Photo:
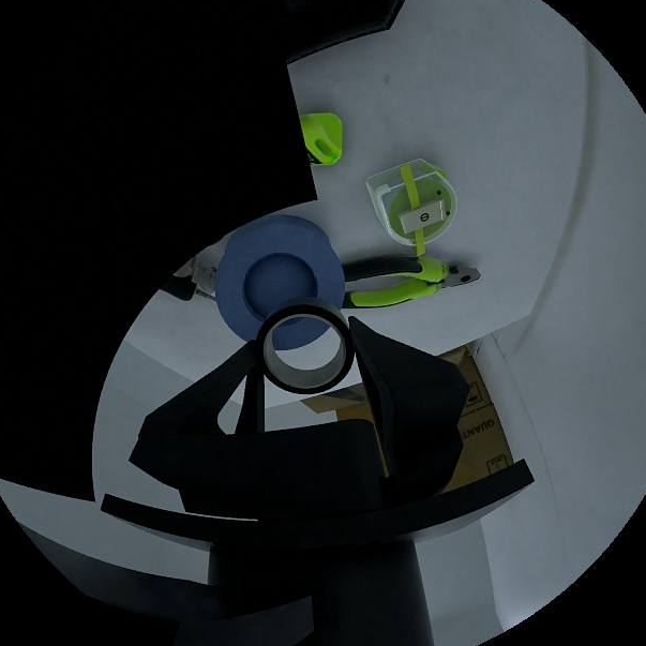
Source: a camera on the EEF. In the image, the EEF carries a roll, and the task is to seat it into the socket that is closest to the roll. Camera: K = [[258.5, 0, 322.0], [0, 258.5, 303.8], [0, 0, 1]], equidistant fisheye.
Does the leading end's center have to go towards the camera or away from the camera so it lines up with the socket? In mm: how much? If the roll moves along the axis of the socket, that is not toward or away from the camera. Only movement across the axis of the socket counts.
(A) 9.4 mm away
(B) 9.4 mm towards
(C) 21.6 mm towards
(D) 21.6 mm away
C

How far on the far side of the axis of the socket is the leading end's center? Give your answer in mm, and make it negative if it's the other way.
21.6

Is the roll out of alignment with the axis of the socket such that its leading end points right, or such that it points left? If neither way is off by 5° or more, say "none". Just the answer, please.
right

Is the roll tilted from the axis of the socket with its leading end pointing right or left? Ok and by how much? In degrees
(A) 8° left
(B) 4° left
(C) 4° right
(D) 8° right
D
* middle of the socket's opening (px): [280, 290]
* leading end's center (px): [305, 339]
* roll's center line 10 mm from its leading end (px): [305, 347]
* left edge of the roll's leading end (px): [262, 345]
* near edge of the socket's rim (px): [273, 253]
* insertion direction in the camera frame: [-0.17, -0.29, 0.94]

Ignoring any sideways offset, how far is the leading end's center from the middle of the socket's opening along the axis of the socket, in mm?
Unclear from nearly end-on: about 23 to 42 mm. A side view would help.
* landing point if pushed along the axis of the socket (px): [300, 317]
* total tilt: 9°
